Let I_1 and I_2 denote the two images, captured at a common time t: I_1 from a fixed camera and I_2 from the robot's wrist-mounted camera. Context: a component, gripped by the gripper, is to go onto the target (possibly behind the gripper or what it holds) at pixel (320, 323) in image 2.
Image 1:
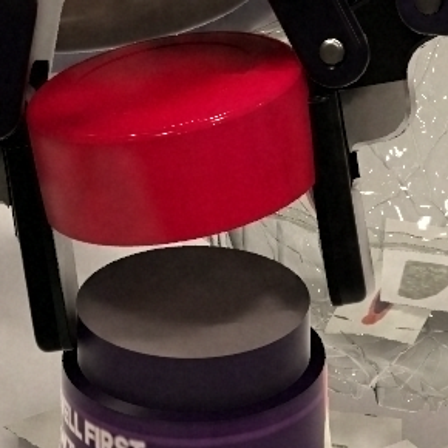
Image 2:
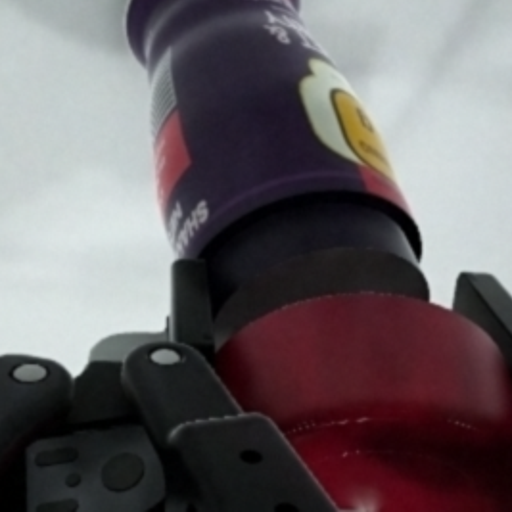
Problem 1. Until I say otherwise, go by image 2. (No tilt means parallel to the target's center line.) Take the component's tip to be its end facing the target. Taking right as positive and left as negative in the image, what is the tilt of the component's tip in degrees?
8°
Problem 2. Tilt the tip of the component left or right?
Left
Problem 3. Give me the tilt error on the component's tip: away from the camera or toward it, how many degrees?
Away from the camera, 8°
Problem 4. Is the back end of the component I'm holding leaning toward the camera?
Yes.
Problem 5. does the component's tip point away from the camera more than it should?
yes
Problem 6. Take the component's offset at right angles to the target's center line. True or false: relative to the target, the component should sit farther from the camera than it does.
True
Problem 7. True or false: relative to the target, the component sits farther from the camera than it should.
False
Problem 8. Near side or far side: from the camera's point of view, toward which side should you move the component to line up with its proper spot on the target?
Far side
